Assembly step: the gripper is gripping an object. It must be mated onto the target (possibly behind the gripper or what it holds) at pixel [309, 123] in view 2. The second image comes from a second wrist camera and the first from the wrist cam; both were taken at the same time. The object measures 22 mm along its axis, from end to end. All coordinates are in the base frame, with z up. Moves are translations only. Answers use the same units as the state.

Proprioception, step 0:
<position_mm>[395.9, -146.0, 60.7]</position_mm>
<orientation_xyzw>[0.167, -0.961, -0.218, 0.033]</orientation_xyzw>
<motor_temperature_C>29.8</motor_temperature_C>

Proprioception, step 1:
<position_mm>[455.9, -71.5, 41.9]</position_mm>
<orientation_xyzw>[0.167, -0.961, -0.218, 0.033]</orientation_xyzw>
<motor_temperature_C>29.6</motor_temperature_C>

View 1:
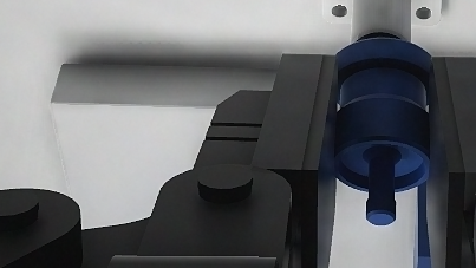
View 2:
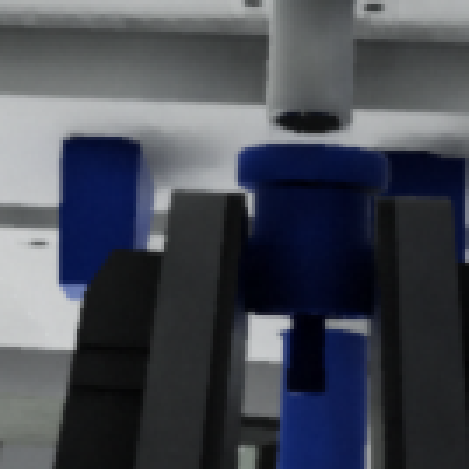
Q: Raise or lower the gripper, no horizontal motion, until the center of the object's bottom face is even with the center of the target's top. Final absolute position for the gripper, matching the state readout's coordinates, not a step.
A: [455.9, -71.5, 39.0]
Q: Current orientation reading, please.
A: [0.167, -0.961, -0.218, 0.033]
